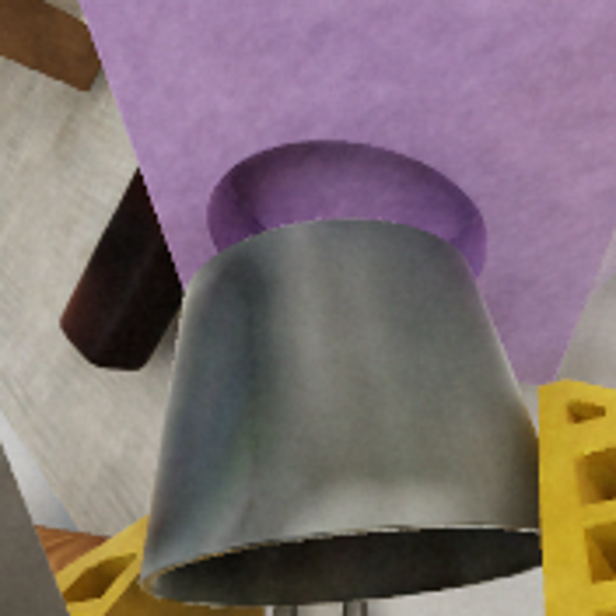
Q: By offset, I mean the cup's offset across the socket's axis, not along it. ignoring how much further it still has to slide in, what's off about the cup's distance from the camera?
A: it's too close

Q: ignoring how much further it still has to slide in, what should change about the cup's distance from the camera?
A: make it farther

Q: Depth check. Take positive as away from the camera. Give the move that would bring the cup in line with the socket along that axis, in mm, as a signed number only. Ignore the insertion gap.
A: +7.3

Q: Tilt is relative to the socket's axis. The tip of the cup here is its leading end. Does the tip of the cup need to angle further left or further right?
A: Further right

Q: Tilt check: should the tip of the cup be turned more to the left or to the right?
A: right

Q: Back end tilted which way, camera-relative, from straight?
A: Away from the camera.

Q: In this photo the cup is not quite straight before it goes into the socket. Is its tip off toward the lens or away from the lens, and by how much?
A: Toward the lens, 4°

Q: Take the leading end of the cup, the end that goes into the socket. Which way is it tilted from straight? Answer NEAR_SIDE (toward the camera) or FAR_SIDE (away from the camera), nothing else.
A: NEAR_SIDE

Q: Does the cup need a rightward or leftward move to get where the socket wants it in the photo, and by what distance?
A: Rightward, 1.4 mm
